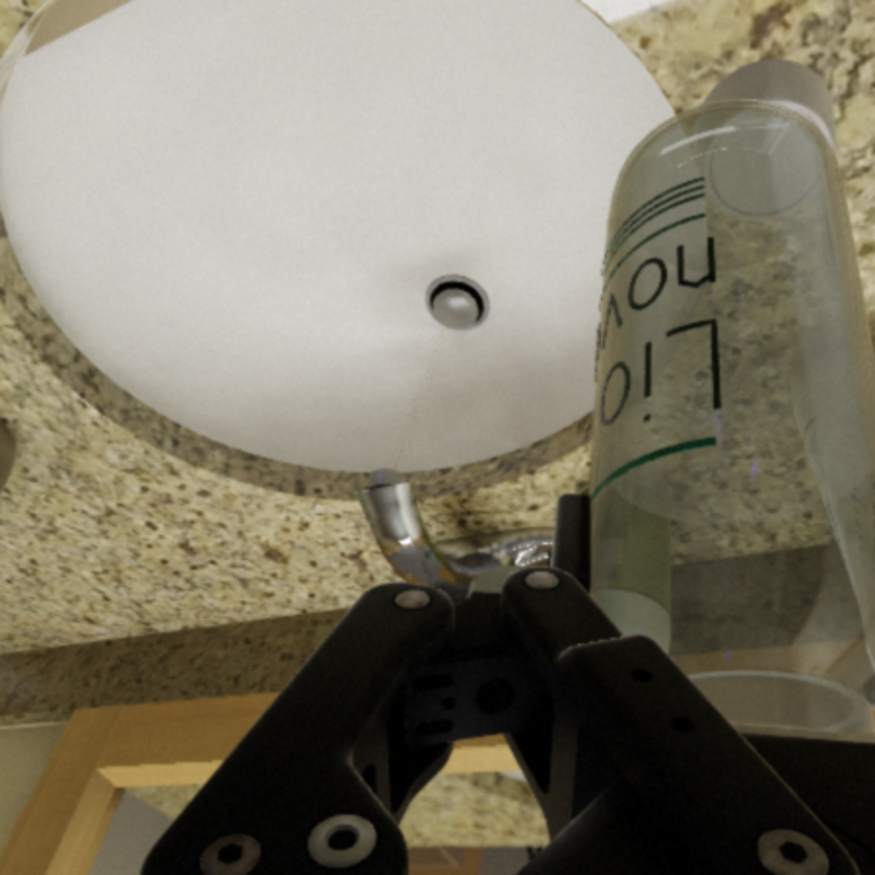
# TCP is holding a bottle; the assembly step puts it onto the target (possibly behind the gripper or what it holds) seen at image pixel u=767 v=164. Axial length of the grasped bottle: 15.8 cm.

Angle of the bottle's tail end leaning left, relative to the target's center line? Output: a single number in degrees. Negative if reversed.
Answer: 1
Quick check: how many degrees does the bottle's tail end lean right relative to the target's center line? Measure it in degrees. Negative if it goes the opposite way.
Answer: -1
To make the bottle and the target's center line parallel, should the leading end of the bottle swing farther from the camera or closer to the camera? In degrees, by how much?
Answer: 11 deg farther
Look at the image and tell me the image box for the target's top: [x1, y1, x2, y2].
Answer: [701, 98, 835, 223]
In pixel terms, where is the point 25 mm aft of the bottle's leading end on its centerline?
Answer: (725,267)
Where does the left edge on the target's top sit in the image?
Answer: (702,179)
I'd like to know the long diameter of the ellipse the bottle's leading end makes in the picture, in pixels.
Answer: 228
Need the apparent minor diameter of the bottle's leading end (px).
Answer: 176
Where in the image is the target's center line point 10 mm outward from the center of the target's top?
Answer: (770,183)
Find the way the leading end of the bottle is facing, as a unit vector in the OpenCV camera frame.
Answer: [0.10, -0.86, 0.49]
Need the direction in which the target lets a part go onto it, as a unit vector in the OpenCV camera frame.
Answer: [0.13, -0.76, 0.64]
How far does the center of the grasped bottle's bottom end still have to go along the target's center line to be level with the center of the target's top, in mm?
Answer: 13 mm
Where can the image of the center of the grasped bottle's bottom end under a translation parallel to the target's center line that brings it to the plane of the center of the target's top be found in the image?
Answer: (719,171)
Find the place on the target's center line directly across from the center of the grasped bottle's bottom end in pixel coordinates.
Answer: (771,189)
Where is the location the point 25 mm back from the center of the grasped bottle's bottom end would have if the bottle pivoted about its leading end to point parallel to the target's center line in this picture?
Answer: (725,251)
